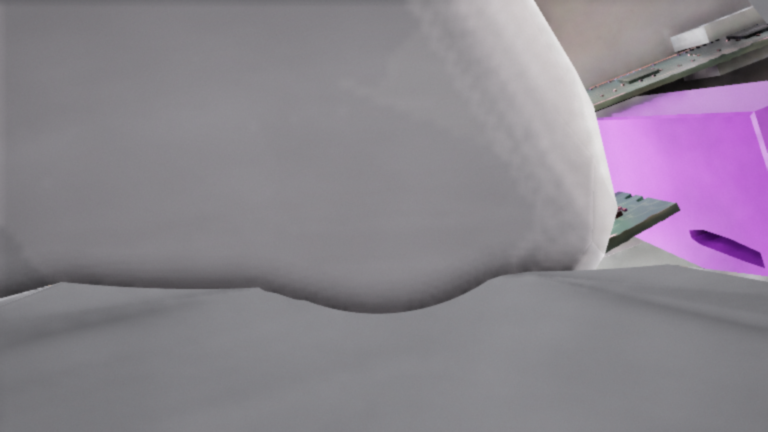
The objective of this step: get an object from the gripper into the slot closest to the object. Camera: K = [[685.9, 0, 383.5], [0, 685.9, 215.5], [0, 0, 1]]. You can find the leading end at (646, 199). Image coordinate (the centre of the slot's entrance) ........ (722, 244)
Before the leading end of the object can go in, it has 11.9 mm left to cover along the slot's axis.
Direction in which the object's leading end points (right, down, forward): [0.87, -0.49, -0.03]
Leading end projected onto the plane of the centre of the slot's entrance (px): (699, 179)
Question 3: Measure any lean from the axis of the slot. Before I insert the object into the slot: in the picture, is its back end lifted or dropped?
Dropped
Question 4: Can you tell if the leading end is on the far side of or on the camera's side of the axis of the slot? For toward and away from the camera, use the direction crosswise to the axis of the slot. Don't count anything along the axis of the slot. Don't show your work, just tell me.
Camera's side
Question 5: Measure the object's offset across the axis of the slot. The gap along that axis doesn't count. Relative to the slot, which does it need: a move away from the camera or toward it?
away
